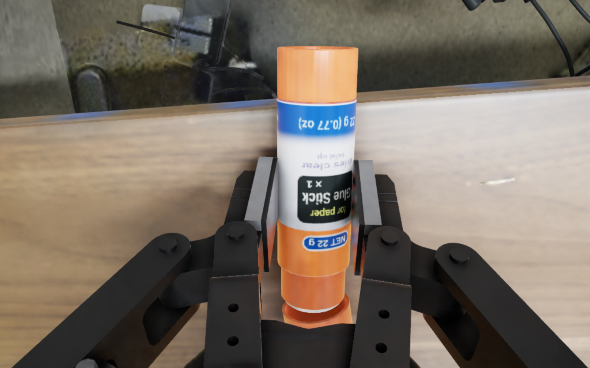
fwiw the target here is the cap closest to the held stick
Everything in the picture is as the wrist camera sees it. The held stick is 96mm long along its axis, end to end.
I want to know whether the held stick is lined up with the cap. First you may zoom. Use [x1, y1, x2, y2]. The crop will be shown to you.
[140, 68, 440, 368]
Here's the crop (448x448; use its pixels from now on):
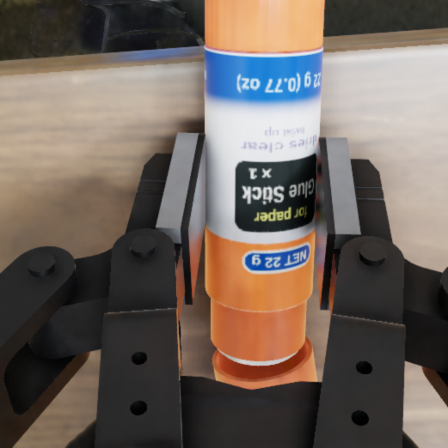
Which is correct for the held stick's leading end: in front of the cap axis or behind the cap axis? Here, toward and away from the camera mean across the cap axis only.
in front
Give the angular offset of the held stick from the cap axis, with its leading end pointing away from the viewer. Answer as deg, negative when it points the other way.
1
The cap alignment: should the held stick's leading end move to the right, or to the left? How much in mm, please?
right, 0.8 mm
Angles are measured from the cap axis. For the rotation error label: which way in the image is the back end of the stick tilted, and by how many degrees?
Right, 9°
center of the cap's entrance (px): (262, 352)
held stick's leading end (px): (257, 344)
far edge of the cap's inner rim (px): (258, 329)
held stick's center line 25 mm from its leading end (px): (259, 257)
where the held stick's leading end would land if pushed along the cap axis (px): (260, 360)
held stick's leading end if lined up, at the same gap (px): (259, 336)
